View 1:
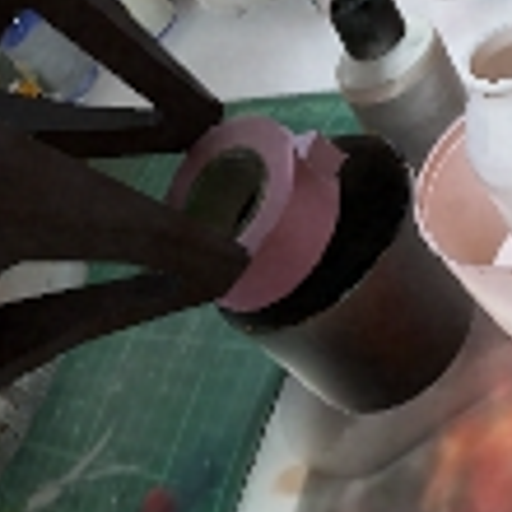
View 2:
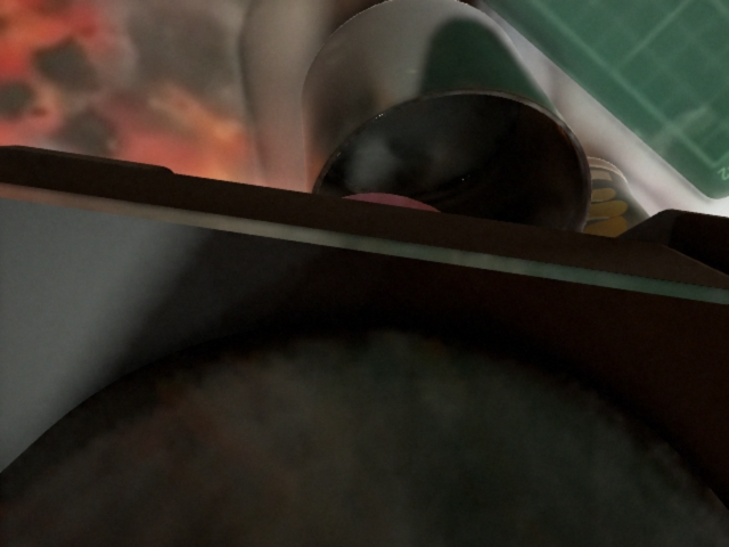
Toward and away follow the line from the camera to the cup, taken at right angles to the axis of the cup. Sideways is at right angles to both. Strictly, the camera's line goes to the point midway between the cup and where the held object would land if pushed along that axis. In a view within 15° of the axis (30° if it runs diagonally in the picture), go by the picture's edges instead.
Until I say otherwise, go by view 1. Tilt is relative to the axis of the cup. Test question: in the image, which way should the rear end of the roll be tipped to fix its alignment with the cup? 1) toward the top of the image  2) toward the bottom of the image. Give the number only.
1
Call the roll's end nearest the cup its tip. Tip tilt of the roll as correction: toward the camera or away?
As correction, the tip should be tilted 9° toward the camera.
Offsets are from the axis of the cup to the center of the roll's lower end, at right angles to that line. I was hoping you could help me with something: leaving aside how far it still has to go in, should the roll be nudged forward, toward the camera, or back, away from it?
back
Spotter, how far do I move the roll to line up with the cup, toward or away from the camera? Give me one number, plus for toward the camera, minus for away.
-16.8 mm
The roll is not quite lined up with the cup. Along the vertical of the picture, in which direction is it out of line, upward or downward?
Downward
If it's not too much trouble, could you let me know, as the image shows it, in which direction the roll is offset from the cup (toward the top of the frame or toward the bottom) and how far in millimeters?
Toward the bottom of the frame, 7.1 mm
